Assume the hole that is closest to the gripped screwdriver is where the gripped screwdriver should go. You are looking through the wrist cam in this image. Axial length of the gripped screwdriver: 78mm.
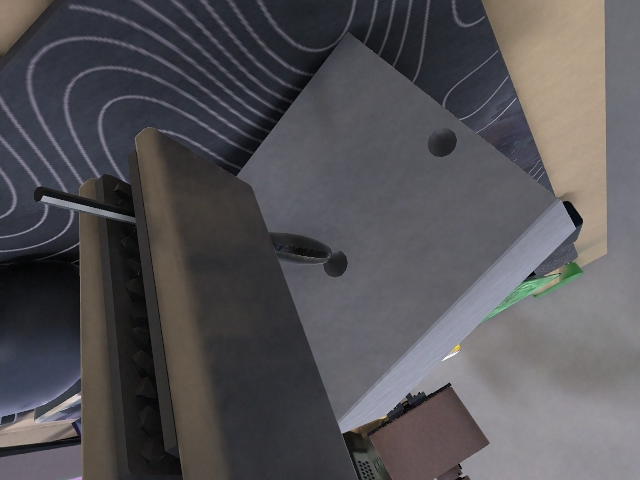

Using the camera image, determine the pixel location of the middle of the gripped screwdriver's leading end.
[323, 253]

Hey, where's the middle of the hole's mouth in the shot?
[335, 263]

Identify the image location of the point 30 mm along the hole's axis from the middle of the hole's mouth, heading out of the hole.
[275, 252]

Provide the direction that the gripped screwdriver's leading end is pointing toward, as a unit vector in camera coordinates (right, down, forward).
[0.49, 0.11, 0.86]

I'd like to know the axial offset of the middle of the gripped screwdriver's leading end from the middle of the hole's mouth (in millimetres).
13 mm

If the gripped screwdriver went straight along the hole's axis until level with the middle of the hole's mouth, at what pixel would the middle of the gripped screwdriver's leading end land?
[345, 258]

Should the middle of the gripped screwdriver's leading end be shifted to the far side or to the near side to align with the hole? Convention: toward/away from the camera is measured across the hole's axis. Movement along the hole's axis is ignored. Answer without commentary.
Far side

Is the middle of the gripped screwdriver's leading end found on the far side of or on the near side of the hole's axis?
Near side

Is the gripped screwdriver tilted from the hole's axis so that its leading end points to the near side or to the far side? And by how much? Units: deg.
0°

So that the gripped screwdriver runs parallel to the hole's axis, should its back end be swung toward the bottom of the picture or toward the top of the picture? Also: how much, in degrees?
Up, 1°

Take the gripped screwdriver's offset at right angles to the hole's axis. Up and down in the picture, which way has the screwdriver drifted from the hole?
Up

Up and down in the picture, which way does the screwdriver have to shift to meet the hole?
Down
